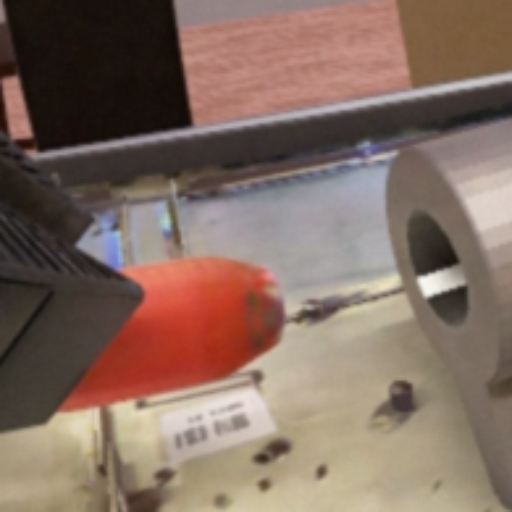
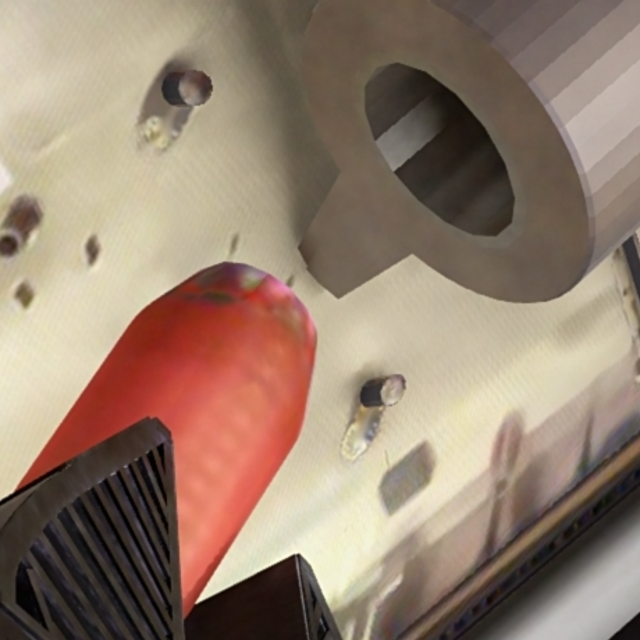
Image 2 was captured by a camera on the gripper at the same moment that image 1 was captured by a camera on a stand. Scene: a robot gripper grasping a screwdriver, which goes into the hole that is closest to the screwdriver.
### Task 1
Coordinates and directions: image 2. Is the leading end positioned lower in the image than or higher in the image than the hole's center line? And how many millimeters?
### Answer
Higher, 0.2 mm

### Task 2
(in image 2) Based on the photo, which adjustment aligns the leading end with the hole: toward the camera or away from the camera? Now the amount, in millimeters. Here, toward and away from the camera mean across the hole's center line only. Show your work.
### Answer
Image 2: leading end at (267, 296), hole at (437, 152)
Image 1: leading end at (272, 299), hole at (436, 270)
Let g be the gap along the axis, d the offset away from image 2's camera, and s the offset downward in image 2
s ≈ -0.2 mm
In image 2 it looks 24.5 mm out along the axis: 0.86 g + 0.51 d = 24.5
In image 1 it looks -3.6 mm across the axis (down is positive): 0.98 d + 0.21 s = -3.6
Solving: g = 30.6 mm, d = -3.6 mm
=> Away, 3.6 mm

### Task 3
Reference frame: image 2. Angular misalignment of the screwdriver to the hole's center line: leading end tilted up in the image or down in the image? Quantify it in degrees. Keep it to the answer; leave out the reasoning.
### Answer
Up, 14 degrees
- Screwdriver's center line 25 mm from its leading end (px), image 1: (135, 331)
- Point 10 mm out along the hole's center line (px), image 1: (386, 286)
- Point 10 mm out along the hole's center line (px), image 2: (380, 201)
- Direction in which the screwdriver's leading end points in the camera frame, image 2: [0.53, -0.80, 0.27]
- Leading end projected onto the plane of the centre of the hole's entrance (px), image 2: (448, 141)
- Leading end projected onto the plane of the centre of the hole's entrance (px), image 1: (430, 251)

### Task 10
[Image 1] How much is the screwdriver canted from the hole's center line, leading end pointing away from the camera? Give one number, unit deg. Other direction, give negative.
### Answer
15
